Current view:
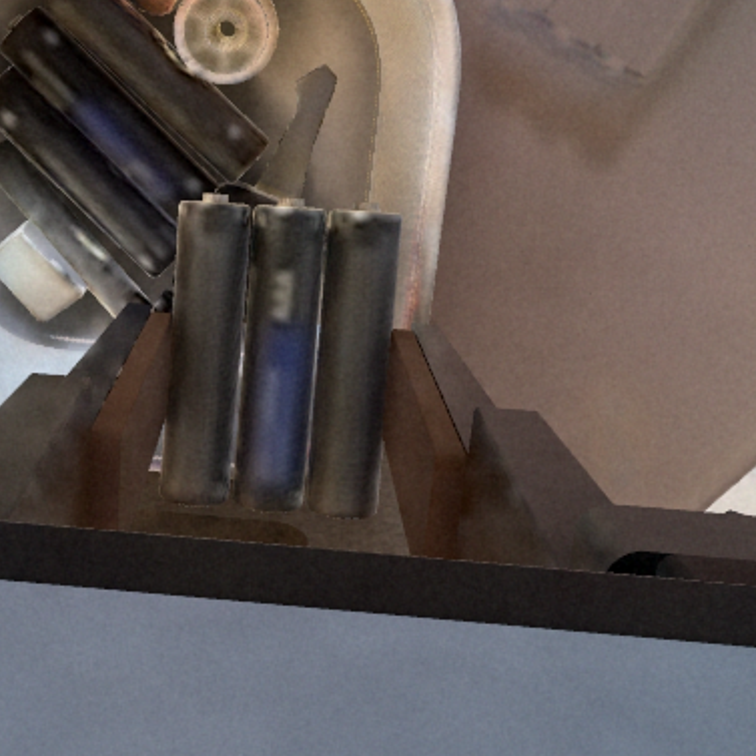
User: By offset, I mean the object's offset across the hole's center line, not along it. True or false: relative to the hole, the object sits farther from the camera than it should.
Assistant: False
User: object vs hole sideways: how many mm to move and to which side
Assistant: 9 mm, left
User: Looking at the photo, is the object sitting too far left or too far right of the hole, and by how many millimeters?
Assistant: Too far right, 9 mm
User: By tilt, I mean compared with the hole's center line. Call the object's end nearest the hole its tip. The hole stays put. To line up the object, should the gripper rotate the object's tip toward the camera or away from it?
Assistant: Rotate the tip 14° away from the camera.
